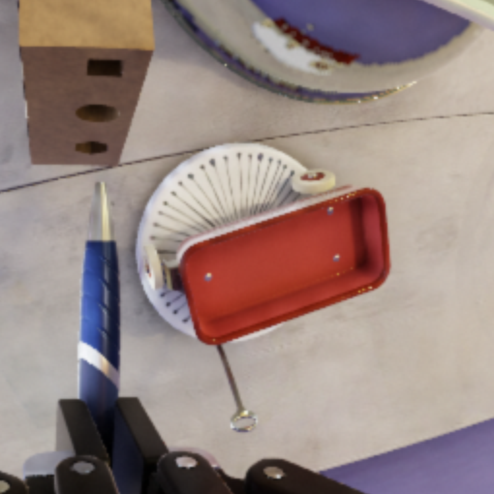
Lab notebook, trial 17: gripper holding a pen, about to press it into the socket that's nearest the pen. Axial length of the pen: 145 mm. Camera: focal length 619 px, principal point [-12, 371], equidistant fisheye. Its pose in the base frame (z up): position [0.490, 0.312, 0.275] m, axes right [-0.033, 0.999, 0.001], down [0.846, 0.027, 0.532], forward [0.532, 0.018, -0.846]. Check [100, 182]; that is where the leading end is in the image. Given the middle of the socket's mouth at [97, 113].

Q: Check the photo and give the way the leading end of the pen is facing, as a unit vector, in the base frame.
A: [-0.93, -0.04, -0.36]

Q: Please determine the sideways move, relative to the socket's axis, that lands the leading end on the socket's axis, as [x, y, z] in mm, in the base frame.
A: [2.8, 0.5, -4.5]

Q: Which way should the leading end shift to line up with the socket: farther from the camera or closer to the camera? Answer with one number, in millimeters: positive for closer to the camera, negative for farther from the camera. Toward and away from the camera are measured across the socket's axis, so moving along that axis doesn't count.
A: -5.3

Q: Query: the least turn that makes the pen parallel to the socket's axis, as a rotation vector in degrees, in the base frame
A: [1, -12, -2]

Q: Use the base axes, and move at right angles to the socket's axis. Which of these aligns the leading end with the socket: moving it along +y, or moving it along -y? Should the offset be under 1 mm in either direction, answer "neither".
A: neither

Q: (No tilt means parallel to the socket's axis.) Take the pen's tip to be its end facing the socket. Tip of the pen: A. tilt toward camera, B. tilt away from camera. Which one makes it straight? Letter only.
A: B

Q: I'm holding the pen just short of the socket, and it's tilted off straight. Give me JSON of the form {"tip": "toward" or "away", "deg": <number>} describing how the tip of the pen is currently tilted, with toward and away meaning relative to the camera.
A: {"tip": "toward", "deg": 12}

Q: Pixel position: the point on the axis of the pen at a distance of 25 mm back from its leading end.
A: [100, 276]

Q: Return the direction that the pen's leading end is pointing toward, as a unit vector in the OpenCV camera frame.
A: [-0.01, -0.98, -0.20]

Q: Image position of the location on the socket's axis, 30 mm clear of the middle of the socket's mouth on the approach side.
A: [99, 214]

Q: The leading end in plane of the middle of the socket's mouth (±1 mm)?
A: No

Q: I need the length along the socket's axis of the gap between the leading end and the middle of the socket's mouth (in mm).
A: 22.6

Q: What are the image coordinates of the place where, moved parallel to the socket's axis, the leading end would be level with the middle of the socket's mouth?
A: [99, 105]
